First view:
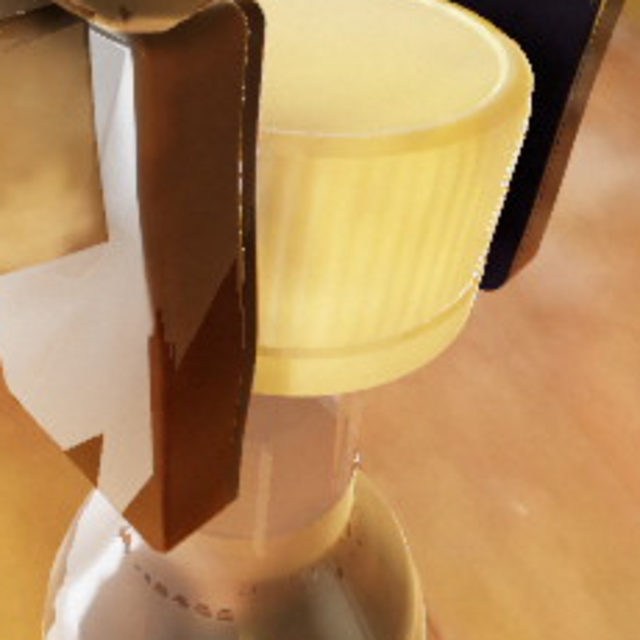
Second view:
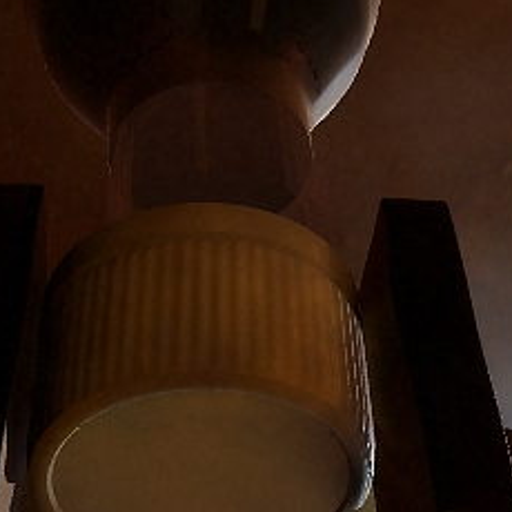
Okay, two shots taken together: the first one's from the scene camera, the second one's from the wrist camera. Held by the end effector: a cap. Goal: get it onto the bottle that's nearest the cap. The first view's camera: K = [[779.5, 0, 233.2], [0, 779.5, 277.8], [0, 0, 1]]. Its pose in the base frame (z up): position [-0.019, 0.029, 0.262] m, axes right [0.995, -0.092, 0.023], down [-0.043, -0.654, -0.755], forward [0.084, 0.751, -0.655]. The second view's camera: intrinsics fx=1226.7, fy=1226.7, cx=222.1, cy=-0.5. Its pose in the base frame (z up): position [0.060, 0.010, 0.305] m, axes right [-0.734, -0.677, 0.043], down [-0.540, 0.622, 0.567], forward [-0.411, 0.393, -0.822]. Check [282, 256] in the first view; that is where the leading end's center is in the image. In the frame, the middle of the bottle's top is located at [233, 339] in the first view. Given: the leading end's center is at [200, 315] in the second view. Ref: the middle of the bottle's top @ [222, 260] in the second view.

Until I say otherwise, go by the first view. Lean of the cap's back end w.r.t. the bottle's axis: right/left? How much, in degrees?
0 deg
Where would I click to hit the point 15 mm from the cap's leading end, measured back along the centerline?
[295, 102]
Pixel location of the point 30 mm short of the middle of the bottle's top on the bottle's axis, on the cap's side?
[242, 49]
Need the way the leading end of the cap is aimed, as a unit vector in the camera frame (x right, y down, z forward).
[-0.02, 0.77, 0.63]
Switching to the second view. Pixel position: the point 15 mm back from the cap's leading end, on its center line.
[201, 441]
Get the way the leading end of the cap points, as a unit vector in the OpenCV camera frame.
[-0.02, -0.58, 0.81]
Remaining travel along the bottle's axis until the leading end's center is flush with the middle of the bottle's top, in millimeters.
10.6 mm
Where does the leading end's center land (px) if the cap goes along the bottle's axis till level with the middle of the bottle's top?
[198, 241]
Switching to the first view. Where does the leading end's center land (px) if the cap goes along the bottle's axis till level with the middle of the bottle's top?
[275, 340]
